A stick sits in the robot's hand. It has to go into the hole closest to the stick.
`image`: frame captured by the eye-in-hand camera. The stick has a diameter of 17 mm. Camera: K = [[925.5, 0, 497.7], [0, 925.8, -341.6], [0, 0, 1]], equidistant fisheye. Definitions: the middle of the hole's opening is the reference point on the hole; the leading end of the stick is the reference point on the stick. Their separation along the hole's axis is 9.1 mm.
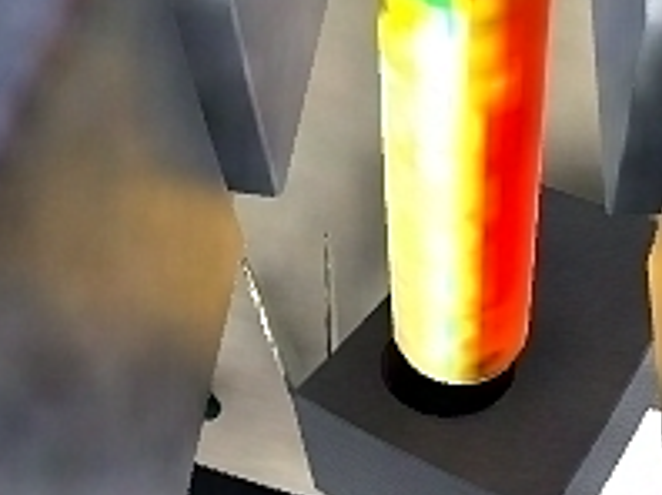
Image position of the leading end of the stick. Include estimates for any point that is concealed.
(460, 340)
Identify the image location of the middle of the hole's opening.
(447, 364)
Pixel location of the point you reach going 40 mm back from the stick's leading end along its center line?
(462, 117)
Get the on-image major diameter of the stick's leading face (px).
125 px
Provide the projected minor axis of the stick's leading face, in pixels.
90 px
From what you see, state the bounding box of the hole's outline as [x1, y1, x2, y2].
[380, 316, 515, 416]
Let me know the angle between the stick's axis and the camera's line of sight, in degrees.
38°
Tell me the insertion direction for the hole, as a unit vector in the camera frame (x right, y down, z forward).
[-0.02, 0.98, 0.20]
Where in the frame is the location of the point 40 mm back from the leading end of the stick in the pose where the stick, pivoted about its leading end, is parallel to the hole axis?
(458, 121)
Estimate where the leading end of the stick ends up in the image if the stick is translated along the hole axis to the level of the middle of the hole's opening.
(460, 376)
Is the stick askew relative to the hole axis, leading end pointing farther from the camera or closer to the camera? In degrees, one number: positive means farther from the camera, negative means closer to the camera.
-1
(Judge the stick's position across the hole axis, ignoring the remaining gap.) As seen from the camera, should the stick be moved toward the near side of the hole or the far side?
far
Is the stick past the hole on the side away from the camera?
No
